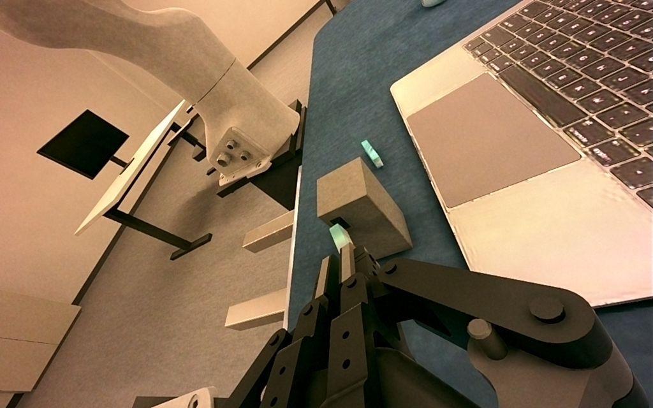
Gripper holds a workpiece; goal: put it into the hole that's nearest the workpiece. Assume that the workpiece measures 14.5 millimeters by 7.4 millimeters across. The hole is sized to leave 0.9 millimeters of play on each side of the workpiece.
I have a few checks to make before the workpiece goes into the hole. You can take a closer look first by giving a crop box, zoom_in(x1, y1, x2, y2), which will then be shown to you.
zoom_in(290, 180, 390, 280)
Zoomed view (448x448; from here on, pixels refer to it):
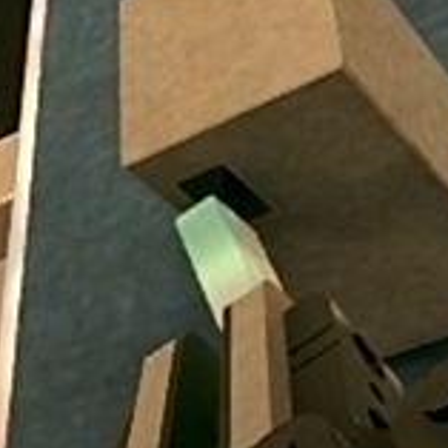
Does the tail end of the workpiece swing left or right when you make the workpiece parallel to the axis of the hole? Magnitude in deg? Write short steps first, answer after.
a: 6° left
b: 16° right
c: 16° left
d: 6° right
Leading end at [215, 224]
10 mm back along its center line: [237, 274]
If it were straight, that would be at [219, 279]
The difference has a component of 18.3 px right
At about 6.53 px/mm, that's 18.3 / 6.53 = 2.8 mm
Its tail end leans asin(2.8 / 10) = 16° that way, so its leading end points left
Final answer: c
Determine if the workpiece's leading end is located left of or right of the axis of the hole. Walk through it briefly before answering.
Leading end at [215, 224], hole at [225, 197]
Gap along the axis ≈ 5.3 mm
Pushed straight in, it lands at [212, 197]
Its miss has a component of 12.4 px left
Scale that way ≈ 6.16 px/mm
Offset = 12.4 / 6.16 = 2.0 mm
Final answer: Left
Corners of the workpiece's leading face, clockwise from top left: [173, 219], [211, 193], [254, 230], [217, 254]
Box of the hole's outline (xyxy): [173, 163, 274, 229]
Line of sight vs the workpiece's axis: 55°
